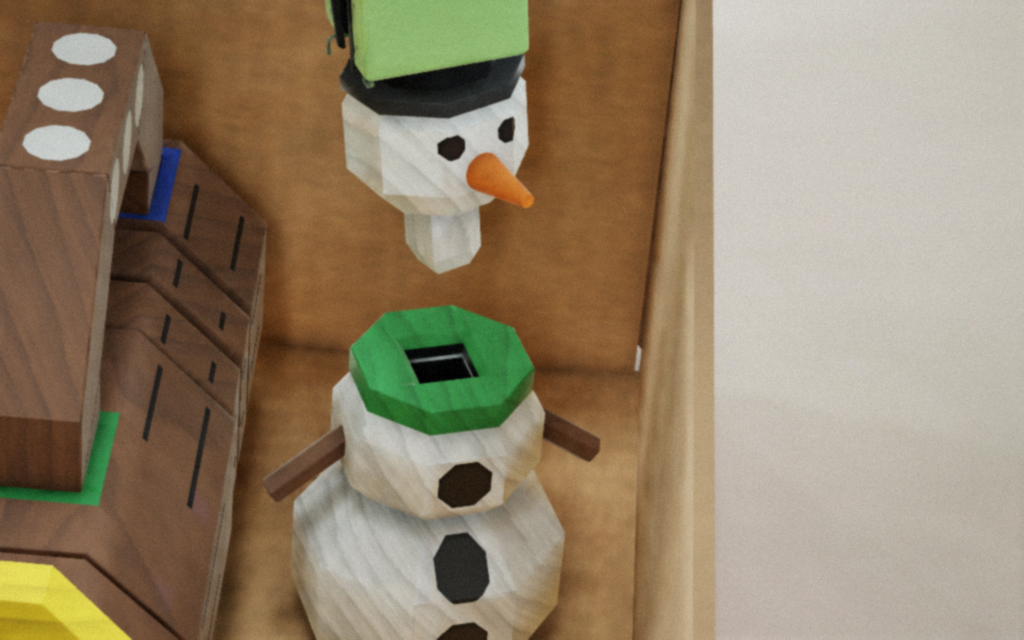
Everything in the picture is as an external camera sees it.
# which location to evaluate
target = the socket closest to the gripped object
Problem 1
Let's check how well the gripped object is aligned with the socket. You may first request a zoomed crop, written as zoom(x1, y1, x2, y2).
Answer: zoom(250, 20, 650, 420)
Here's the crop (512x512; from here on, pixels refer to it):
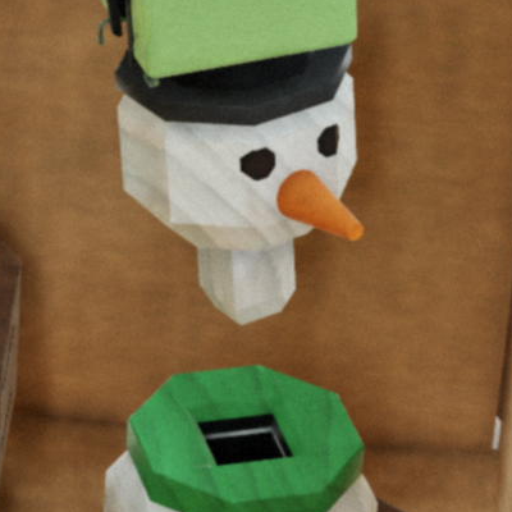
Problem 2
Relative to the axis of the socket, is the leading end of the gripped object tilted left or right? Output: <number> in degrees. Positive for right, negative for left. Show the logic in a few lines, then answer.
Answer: Leading end at [248, 310]
30 mm back along its center line: [234, 67]
If it were straight, that would be at [266, 81]
The difference has a component of 33.7 px left
At about 9.26 px/mm, that's 33.7 / 9.26 = 3.6 mm
Its top leans asin(3.6 / 30) = 7° that way, so its leading end points right
Final answer: +7
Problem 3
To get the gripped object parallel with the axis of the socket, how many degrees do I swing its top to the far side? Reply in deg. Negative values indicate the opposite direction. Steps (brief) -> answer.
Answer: If it were straight, the gripped object would be seen about 56° from end-on
It's seen about 61° from end-on
Its top leans 61 - 56 = 5° to the far side, so its leading end points to the near side
Final answer: -5
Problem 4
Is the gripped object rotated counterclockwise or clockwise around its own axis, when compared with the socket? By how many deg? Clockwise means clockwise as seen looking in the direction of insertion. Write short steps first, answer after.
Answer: Across its leading end, its midline runs from [223, 319] to [274, 301]
Matched to the socket, that would run from [220, 315] to [277, 305]
So it's rolled about 16° counterclockwise
Final answer: Counterclockwise, 16°
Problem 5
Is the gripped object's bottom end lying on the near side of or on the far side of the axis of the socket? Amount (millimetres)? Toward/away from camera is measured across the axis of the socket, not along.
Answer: Far side, 2.8 mm
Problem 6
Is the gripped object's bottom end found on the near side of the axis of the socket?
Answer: No
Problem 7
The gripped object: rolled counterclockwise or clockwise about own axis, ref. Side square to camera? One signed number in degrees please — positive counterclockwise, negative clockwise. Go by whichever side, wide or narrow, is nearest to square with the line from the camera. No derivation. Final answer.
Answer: +31
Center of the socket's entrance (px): [246, 431]
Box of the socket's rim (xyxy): [190, 399, 303, 463]
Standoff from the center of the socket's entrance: 14.6 mm
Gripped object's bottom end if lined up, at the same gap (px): [254, 325]
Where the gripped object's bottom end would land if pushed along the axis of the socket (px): [240, 416]
